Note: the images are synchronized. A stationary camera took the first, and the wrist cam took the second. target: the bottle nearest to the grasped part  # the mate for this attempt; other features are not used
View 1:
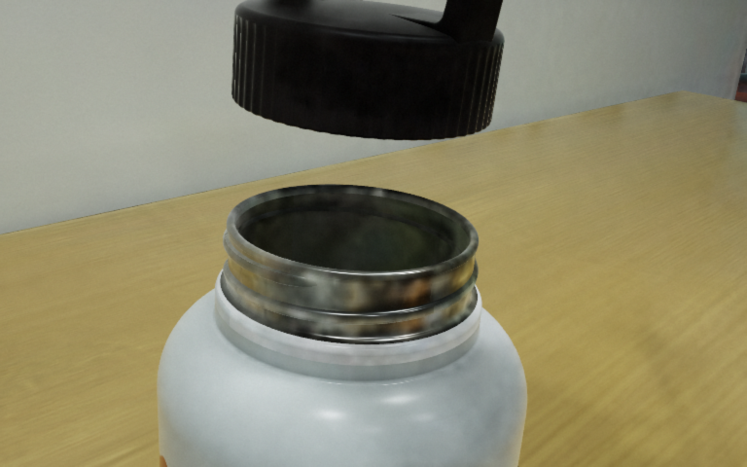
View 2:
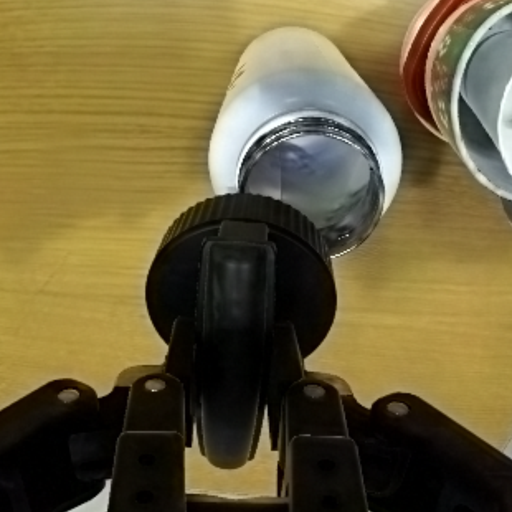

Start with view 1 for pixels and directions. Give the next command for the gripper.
Move the grasped part 34.2 mm nearer to the camera. Then push it straight on.
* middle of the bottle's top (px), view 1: [354, 222]
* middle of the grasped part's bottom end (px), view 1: [362, 106]
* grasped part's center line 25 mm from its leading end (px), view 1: [371, 8]
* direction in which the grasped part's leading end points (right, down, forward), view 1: [-0.10, 0.93, 0.37]
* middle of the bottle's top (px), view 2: [312, 201]
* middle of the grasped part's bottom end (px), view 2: [243, 272]
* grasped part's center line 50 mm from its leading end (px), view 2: [233, 359]
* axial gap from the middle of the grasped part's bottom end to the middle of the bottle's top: 20.1 mm
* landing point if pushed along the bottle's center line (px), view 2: [246, 246]
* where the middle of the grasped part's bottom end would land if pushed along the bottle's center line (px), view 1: [356, 178]
